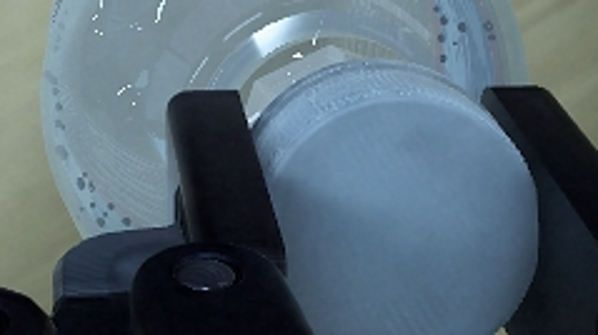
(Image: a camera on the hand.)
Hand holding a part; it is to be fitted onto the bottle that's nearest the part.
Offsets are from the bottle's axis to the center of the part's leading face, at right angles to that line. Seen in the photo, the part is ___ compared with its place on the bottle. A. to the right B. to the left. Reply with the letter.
A
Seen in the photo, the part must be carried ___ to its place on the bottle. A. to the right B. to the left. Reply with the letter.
B
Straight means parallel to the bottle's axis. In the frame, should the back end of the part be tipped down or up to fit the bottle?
up
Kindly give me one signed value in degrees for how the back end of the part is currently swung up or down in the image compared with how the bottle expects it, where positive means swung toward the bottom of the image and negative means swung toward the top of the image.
+4.2°
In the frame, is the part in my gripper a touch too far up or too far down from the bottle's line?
down
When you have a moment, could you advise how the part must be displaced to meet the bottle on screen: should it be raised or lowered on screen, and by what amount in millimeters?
Raised, 3 mm
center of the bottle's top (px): (350, 167)
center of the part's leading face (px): (372, 198)
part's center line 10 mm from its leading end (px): (393, 227)
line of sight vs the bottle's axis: 14.5 degrees
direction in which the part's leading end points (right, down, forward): [-0.01, -0.07, 1.00]
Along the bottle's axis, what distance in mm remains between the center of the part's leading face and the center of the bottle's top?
Can't tell exactly when looking along the axis: probably 0 to 13 mm. A side view would settle it.
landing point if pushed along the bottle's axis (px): (365, 191)
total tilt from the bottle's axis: 4.2 degrees
